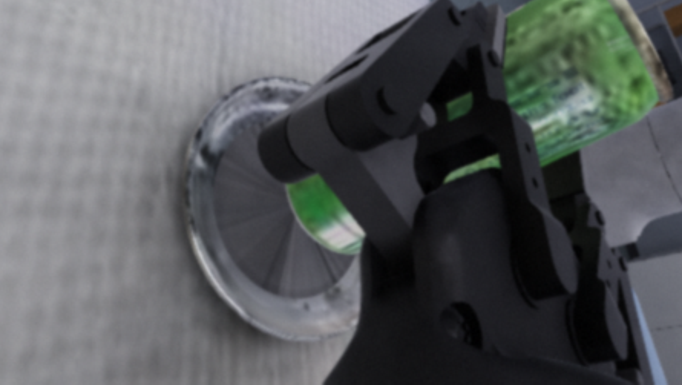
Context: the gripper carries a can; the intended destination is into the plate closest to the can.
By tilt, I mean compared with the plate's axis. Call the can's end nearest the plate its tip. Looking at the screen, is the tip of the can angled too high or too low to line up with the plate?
Too low

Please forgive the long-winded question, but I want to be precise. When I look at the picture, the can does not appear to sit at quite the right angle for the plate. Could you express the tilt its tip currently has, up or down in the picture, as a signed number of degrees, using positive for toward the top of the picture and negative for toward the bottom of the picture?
-5.4°

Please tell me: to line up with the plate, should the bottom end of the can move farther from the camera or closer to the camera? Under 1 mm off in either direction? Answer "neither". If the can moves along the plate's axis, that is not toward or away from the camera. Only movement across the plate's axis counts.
Farther
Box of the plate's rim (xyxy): [191, 81, 396, 333]

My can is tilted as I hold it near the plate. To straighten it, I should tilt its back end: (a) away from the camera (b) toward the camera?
b
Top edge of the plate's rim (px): (272, 81)
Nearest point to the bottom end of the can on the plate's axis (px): (354, 181)
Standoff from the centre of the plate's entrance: 27.8 mm
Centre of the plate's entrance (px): (315, 196)
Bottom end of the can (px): (326, 197)
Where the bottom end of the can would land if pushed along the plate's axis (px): (285, 213)
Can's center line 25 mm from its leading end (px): (369, 174)
